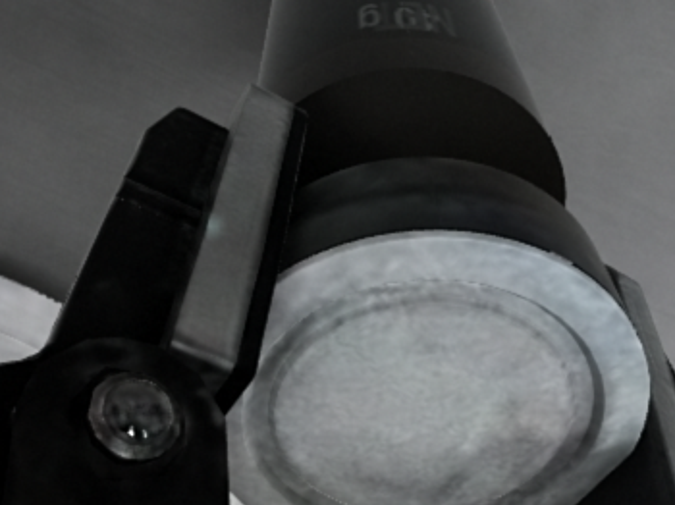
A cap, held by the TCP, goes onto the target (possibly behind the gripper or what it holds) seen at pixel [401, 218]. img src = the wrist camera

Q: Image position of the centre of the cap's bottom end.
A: (411, 331)

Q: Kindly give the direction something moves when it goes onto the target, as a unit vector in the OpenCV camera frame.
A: [-0.02, -0.61, 0.79]

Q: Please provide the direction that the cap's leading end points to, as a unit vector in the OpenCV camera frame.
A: [-0.01, -0.55, 0.84]

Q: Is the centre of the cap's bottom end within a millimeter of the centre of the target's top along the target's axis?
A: No

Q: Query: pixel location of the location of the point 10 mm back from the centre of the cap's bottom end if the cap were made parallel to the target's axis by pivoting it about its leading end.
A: (419, 406)

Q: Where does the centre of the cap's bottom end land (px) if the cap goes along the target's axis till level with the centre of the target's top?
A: (399, 219)

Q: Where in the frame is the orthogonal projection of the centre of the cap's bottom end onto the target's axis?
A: (413, 330)

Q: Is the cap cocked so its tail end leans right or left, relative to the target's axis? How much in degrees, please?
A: 0 deg

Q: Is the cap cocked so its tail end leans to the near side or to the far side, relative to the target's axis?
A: Near side

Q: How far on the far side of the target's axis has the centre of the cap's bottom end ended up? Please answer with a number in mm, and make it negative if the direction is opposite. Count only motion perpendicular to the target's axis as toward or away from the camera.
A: 0

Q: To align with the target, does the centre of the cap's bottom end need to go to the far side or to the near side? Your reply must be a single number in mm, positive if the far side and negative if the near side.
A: 0

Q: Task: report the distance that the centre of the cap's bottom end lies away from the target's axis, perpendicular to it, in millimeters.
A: 0 mm
